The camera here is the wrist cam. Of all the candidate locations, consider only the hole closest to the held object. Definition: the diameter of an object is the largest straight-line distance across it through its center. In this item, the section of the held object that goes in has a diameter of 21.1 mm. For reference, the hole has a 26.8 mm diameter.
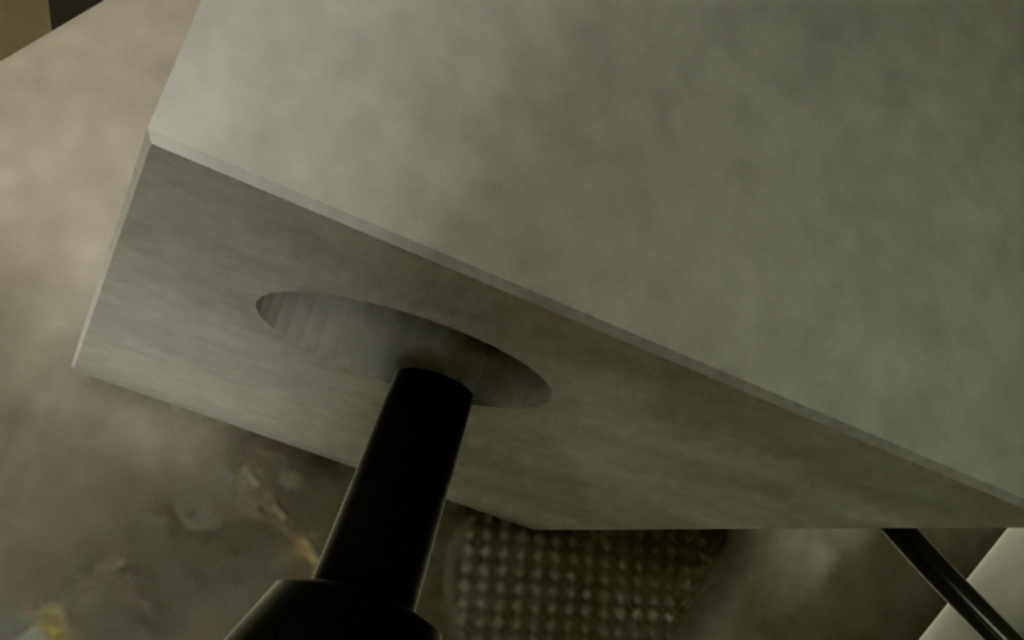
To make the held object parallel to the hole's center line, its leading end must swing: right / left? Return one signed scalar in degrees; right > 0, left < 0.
-1
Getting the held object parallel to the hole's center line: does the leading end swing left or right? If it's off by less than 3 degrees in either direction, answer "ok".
ok
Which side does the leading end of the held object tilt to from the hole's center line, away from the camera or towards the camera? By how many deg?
6 degrees away
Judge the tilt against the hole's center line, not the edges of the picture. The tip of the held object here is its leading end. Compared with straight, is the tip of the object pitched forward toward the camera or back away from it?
The tip is pitched back away from the camera.
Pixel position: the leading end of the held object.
(434, 386)
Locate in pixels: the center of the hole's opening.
(404, 354)
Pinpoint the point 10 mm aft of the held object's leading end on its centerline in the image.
(398, 493)
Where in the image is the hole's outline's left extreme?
(256, 308)
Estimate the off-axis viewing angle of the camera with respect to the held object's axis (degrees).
71
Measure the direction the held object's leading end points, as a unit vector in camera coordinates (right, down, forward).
[0.28, -0.88, 0.39]
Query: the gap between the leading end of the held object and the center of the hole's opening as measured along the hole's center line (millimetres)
1.8
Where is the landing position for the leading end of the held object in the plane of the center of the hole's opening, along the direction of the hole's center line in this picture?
(440, 367)
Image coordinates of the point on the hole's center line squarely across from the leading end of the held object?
(398, 373)
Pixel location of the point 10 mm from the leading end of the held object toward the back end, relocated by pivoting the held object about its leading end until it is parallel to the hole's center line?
(399, 496)
